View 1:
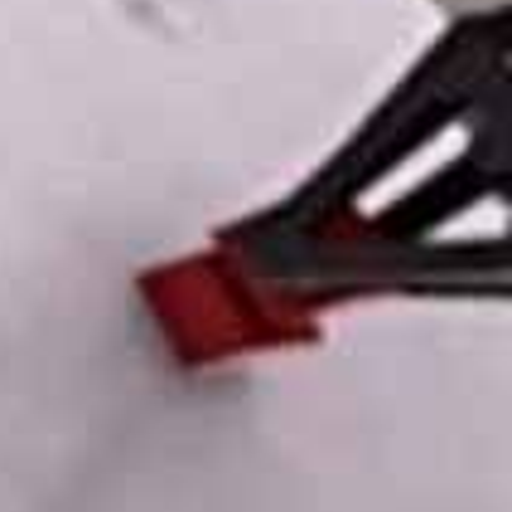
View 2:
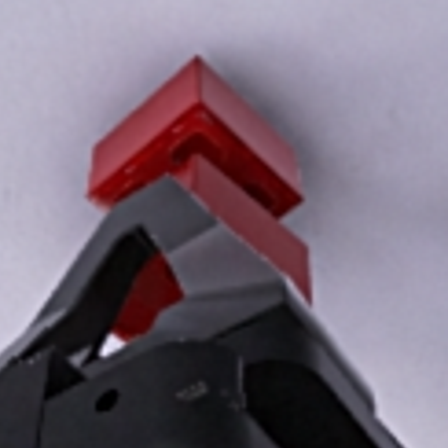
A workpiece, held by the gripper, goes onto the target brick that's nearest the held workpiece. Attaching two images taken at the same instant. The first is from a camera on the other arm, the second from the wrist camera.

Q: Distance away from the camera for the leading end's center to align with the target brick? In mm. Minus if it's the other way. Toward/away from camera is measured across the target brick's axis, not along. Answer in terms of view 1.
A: 4.7

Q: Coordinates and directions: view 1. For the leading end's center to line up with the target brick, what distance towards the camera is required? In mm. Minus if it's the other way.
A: -4.7

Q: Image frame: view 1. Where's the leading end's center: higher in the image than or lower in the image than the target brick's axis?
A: Higher

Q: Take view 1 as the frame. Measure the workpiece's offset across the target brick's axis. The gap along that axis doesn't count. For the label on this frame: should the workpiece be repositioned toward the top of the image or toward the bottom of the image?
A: Bottom

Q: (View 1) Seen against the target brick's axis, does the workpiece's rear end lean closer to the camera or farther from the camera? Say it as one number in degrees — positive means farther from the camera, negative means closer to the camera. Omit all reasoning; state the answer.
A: 1

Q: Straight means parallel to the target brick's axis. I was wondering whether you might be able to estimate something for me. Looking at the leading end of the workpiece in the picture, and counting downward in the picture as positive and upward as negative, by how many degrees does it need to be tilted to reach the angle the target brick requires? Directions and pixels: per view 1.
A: -4°

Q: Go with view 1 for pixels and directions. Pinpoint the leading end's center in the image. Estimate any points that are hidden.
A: (271, 275)

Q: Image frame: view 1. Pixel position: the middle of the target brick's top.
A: (271, 293)

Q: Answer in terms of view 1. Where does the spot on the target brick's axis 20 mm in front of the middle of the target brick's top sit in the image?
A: (355, 267)

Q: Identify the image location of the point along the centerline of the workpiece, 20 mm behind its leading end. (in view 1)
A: (352, 242)

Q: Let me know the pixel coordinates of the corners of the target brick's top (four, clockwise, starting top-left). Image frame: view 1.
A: (214, 250), (276, 245), (328, 337), (266, 343)

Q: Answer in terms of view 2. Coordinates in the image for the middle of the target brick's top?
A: (195, 204)

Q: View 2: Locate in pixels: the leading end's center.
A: (198, 245)

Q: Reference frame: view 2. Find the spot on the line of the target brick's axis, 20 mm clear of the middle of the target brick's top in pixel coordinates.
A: (197, 266)

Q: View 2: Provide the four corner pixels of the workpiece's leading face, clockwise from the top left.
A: (88, 243), (197, 151), (310, 247), (200, 326)

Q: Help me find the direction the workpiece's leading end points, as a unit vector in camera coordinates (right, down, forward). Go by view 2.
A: [0.06, -0.66, 0.74]

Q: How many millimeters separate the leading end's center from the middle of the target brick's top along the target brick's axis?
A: 4.6 mm

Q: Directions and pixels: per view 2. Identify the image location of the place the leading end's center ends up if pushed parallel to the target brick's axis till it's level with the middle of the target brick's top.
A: (198, 232)

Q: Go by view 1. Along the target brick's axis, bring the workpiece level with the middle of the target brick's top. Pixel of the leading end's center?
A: (252, 281)

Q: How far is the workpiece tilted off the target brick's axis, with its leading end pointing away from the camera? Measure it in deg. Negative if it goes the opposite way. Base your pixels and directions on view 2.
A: -3
